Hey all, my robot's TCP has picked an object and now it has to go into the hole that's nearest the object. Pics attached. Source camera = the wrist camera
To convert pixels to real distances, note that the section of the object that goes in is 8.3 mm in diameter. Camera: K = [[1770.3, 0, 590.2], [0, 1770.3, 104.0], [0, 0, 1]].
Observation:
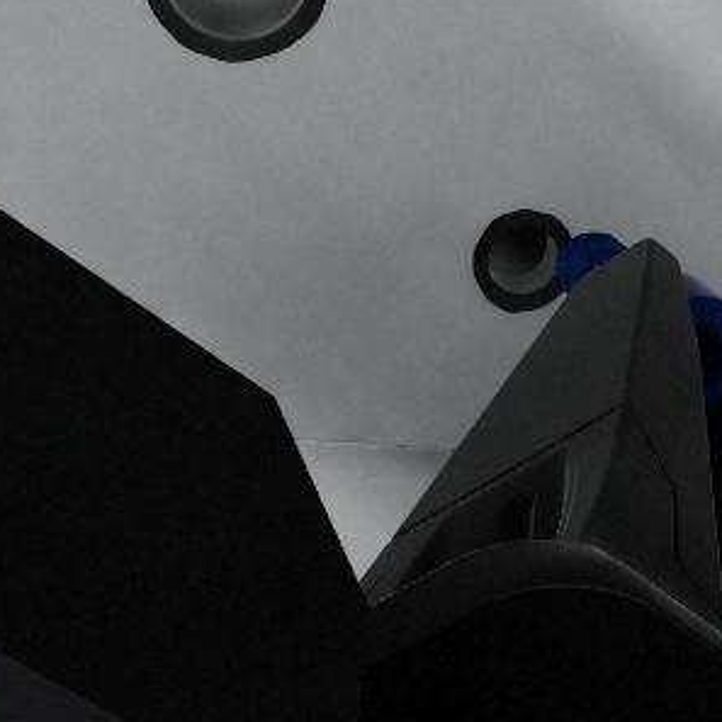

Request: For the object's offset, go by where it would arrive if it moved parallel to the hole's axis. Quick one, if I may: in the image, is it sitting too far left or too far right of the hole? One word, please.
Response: right
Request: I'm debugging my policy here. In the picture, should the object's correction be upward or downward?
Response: Downward
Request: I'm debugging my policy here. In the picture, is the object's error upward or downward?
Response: Upward
